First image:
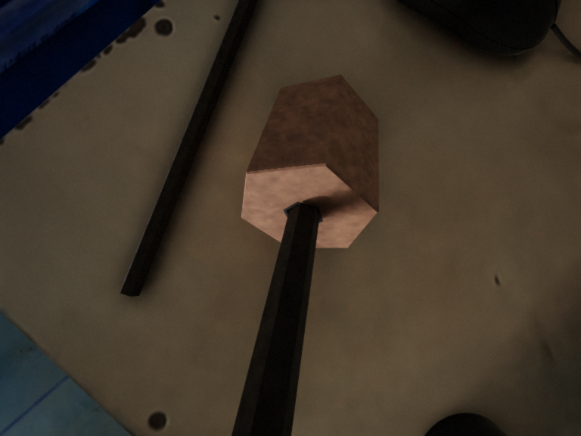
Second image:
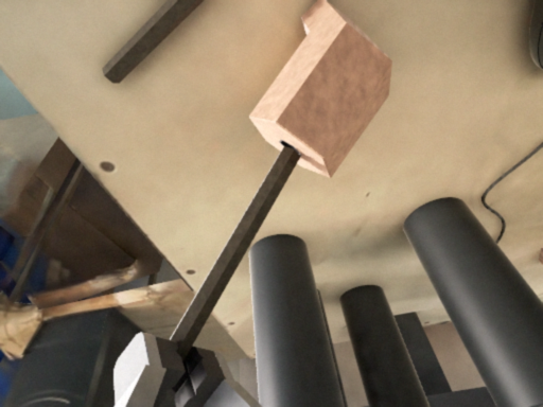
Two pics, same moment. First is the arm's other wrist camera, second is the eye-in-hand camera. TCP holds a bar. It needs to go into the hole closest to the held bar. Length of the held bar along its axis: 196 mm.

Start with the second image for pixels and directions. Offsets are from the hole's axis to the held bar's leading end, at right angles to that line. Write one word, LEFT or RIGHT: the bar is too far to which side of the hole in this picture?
RIGHT
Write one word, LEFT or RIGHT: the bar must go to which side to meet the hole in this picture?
LEFT
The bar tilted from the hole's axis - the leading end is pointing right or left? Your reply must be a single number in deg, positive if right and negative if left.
-5
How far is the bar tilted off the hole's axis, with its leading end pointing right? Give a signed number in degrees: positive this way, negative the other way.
-5
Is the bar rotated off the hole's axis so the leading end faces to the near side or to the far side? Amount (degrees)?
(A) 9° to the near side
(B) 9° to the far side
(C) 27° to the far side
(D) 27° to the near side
B
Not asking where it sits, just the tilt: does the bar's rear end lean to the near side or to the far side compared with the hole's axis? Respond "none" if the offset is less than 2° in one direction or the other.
Near side
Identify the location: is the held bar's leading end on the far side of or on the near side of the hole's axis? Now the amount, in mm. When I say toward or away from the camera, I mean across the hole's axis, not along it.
2.5 mm to the near side
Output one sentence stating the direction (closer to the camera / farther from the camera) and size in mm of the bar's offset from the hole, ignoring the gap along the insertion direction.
The bar is 2.5 mm closer to the camera.
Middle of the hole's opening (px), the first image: x=303, y=215
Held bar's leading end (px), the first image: x=304, y=215
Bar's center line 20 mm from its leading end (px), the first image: x=294, y=264
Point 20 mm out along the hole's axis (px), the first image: x=292, y=268
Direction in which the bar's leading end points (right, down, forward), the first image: [0.17, -0.68, 0.72]
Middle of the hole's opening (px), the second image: x=290, y=148
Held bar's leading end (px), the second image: x=291, y=152
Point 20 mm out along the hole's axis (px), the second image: x=265, y=182
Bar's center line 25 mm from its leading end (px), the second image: x=264, y=198
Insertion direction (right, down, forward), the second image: [0.58, -0.82, 0.03]
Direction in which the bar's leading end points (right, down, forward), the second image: [0.49, -0.85, 0.18]
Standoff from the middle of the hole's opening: 1.9 mm
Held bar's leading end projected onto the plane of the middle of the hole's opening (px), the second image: x=293, y=149
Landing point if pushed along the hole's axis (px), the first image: x=305, y=210
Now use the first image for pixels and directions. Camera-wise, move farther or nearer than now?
Farther
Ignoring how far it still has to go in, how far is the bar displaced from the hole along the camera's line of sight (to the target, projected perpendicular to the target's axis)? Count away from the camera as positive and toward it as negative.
-2.9 mm
